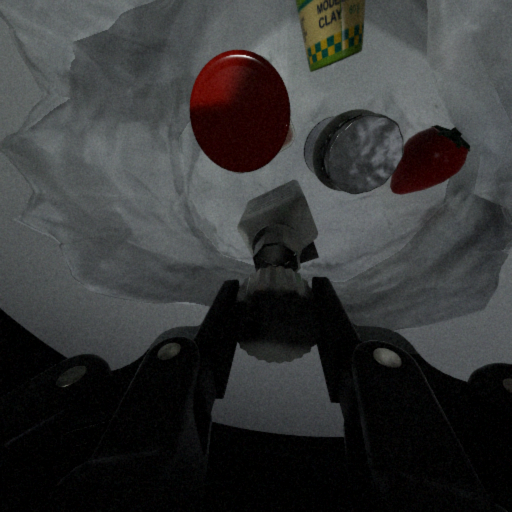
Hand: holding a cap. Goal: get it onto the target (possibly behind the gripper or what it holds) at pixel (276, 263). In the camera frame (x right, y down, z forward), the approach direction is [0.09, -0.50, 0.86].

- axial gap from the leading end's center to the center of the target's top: 0.0307 m
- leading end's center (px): (275, 300)
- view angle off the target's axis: 32°

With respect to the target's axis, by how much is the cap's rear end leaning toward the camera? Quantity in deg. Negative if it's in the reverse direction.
+12

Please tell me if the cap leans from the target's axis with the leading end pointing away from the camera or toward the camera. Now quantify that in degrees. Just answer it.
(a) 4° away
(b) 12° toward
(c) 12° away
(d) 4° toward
c
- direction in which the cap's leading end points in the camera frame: [0.09, -0.32, 0.94]
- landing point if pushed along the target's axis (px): (275, 263)
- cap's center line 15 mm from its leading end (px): (275, 321)
